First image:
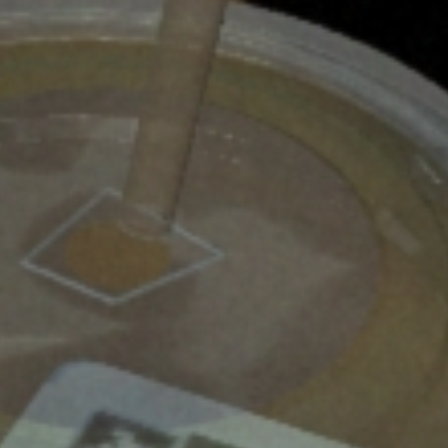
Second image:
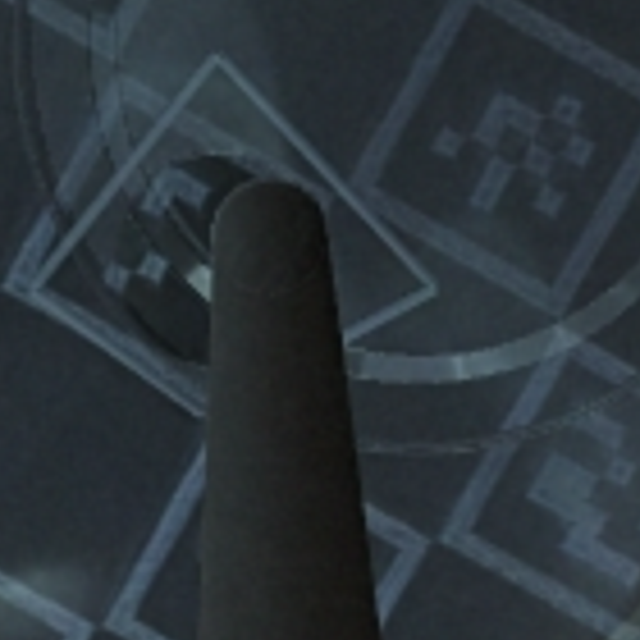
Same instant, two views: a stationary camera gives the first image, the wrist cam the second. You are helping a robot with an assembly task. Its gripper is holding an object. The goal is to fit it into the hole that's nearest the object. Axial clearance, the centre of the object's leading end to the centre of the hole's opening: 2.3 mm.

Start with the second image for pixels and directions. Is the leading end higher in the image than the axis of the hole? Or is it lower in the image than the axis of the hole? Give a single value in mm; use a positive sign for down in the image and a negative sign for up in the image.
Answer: -0.7
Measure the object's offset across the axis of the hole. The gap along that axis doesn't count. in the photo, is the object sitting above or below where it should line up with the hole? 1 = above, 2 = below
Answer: 1
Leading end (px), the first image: (144, 221)
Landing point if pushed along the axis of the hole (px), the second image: (276, 230)
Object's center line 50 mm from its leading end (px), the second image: (279, 419)
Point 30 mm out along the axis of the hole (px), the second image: (141, 338)
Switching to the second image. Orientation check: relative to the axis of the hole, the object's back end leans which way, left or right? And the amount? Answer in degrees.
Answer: Right, 9°
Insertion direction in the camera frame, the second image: [0.15, -0.30, 0.94]
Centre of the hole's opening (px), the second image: (240, 242)
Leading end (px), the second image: (270, 236)
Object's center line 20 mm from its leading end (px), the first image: (180, 69)
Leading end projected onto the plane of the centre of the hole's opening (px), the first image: (144, 237)
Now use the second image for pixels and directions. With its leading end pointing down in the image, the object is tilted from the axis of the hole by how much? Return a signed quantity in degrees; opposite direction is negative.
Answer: 0
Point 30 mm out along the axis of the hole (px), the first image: (132, 6)
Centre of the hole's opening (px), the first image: (126, 242)
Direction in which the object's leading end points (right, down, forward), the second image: [0.00, -0.31, 0.95]
